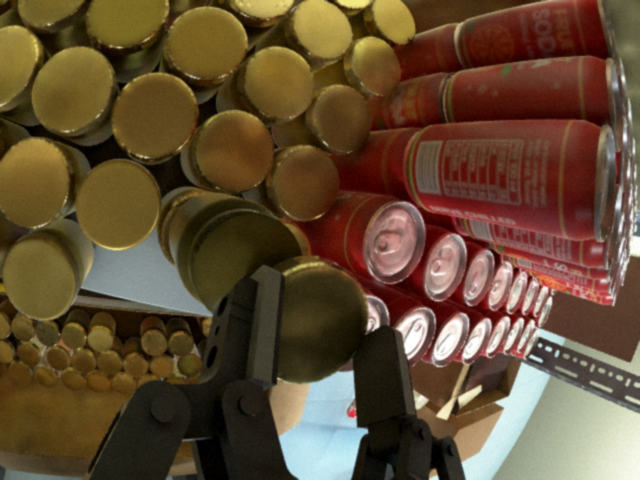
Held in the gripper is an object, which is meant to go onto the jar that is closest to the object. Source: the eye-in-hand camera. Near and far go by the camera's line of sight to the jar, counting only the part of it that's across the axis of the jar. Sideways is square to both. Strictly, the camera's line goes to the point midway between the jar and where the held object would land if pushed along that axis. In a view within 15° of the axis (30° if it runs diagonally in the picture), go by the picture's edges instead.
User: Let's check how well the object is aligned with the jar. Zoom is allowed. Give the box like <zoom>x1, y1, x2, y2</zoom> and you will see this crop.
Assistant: <zoom>140, 190, 410, 460</zoom>
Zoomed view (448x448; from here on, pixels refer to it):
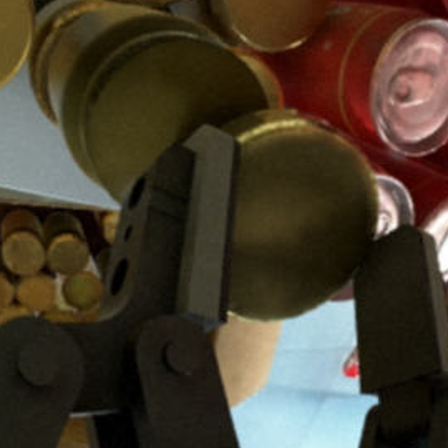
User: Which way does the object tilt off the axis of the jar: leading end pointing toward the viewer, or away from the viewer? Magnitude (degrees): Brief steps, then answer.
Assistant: Leading end at [270, 213]
10 mm back along its center line: [288, 229]
If it were straight, that would be at [291, 231]
The difference has a component of 3.8 px toward the viewer
At about 3.4 px/mm, that's 3.8 / 3.4 = 1.1 mm
Its rear end leans asin(1.1 / 10) = 6° that way, so its leading end points away from the viewer
Answer: 6° away
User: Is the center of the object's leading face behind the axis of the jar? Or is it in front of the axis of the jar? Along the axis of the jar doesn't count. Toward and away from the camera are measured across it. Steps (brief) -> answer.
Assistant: Leading end at [270, 213], jar at [184, 135]
Gap along the axis ≈ 7.0 mm
Pushed straight on, it lands at [257, 202]
Its miss has a component of 98.4 px away from the viewer
Scale that way ≈ 3.64 px/mm
Offset = 98.4 / 3.64 = 27.0 mm
Answer: Behind
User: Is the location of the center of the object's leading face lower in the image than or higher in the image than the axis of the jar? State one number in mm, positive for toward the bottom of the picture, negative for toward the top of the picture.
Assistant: 0.7
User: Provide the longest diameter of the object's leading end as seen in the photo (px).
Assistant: 211
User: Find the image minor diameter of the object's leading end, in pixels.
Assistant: 181
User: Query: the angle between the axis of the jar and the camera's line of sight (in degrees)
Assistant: 25
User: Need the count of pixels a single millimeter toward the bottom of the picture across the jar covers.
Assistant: 4.4
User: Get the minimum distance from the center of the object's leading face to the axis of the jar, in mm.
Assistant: 27.0
